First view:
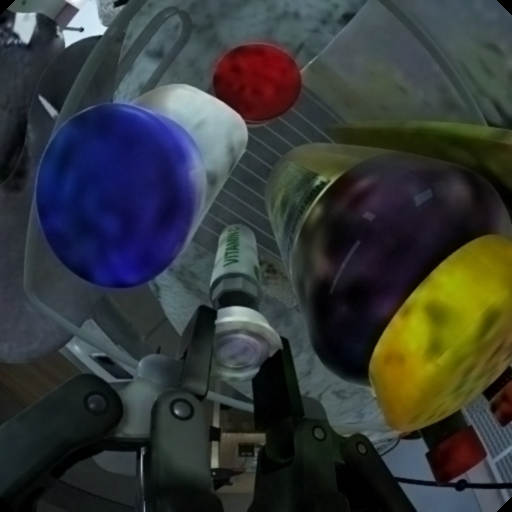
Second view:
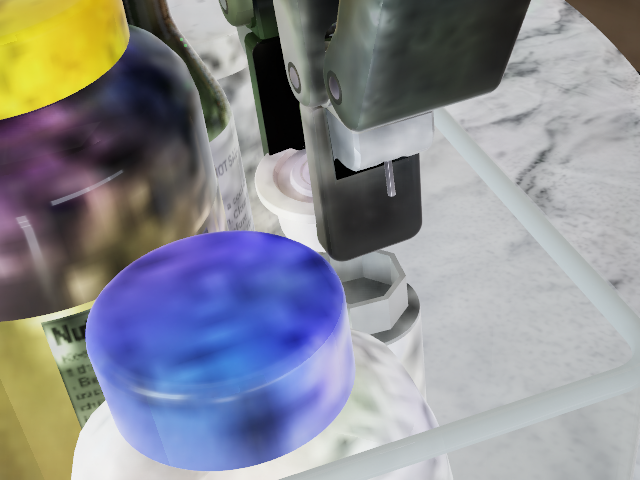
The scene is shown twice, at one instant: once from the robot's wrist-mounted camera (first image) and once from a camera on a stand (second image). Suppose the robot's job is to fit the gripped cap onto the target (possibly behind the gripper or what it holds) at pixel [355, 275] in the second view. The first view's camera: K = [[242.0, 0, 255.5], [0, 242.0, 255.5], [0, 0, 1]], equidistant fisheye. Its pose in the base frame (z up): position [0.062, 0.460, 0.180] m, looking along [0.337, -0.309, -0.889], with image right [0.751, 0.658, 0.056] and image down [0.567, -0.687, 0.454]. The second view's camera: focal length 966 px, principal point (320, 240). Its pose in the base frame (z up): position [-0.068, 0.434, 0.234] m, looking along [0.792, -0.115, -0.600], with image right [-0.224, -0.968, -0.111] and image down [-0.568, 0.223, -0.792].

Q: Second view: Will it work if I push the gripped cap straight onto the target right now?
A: Not yet. Swing the gripped cap's rear end 4.0° to the right, pivoting on its leading end. Shift the gripped cap 1 mm to the right. Then push it straight on.
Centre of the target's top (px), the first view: (235, 307)
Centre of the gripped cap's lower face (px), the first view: (235, 333)
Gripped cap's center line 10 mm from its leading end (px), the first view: (236, 350)
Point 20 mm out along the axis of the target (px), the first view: (235, 337)
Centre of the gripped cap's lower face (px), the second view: (343, 212)
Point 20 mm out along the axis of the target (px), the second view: (348, 206)
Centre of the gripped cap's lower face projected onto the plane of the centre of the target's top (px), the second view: (351, 278)
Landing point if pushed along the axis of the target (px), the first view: (236, 304)
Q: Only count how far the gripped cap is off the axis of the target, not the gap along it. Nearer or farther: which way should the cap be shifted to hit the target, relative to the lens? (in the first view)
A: Farther
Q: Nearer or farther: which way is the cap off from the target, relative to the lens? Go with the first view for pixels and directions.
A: Nearer
